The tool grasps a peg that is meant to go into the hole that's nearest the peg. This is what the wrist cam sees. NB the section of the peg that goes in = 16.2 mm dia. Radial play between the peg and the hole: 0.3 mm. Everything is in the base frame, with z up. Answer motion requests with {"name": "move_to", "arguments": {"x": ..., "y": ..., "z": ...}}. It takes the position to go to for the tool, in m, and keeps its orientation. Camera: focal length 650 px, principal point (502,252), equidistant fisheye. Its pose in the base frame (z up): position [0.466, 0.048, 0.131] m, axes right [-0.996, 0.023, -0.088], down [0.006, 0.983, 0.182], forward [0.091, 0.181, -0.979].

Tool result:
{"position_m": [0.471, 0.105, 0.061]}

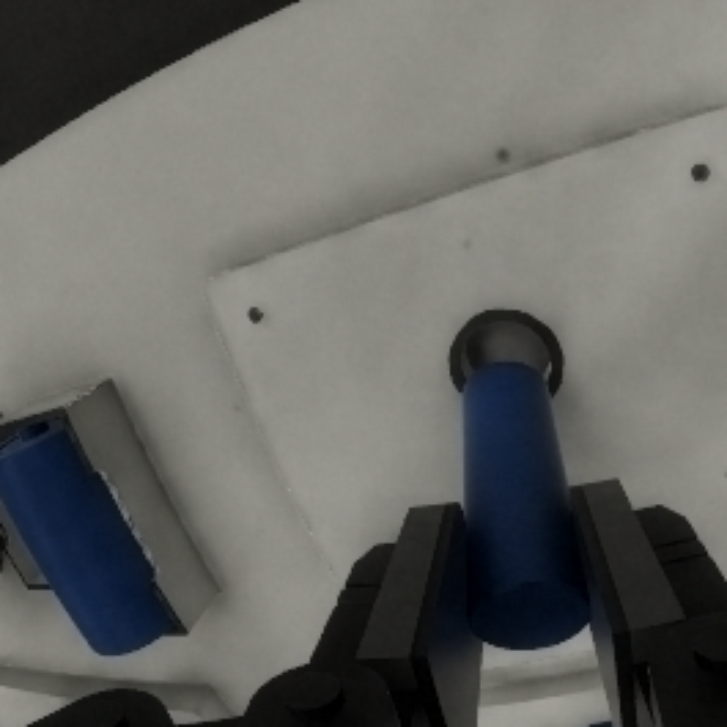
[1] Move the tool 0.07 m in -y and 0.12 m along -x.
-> {"name": "move_to", "arguments": {"x": 0.351, "y": 0.035, "z": 0.061}}
